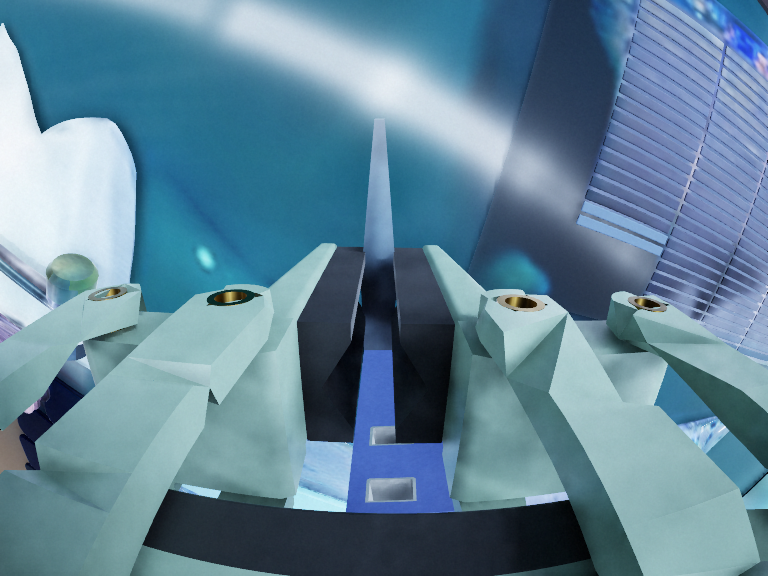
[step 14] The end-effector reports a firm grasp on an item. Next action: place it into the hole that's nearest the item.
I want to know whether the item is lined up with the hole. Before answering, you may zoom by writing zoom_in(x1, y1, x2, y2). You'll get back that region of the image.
zoom_in(190, 180, 480, 470)
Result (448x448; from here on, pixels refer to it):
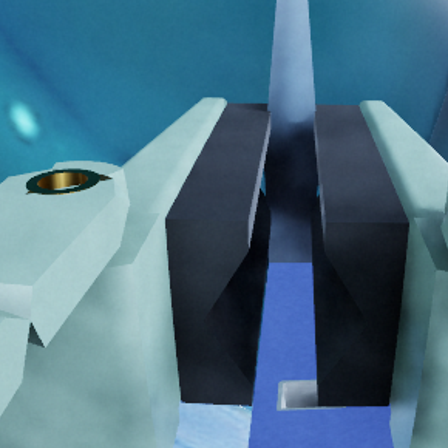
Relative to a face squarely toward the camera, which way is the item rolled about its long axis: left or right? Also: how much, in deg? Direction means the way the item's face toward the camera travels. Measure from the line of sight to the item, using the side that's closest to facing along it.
0.3° right
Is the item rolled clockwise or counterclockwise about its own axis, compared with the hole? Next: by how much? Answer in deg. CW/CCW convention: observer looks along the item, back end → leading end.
2.2° counterclockwise
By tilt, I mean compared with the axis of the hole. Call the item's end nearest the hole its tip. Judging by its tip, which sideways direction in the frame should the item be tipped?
Right
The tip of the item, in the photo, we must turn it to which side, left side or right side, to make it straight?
right
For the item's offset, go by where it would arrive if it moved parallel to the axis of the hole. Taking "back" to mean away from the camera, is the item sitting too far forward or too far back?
too far back
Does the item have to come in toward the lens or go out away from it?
in
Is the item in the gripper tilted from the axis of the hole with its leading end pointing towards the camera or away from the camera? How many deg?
3.0° away
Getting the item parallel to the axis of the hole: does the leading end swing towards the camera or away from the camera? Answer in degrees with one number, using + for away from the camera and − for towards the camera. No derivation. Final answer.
-3.0
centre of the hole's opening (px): (311, 394)
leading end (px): (291, 256)
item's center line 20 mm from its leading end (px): (291, 160)
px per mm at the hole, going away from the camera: 3.5
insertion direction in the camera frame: [0.08, 0.90, 0.43]
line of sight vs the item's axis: 53.2°
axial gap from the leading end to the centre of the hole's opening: 30 mm
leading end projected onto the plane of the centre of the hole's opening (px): (303, 371)
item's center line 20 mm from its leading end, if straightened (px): (280, 158)
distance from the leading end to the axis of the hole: 7 mm
